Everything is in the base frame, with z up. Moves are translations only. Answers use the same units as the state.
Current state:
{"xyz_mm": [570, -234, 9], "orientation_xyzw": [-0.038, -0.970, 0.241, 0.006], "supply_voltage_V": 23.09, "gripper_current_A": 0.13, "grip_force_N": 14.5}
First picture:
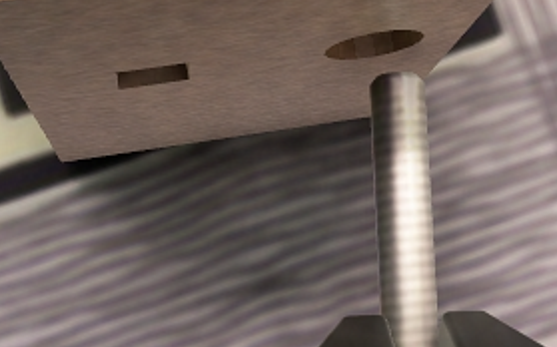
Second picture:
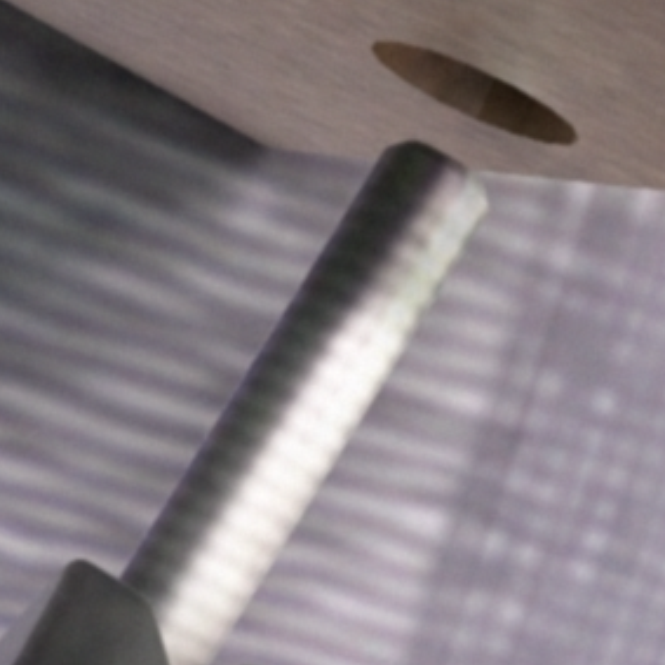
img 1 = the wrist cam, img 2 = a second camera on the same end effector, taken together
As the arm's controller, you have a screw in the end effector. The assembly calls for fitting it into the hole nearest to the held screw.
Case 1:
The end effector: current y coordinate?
-234
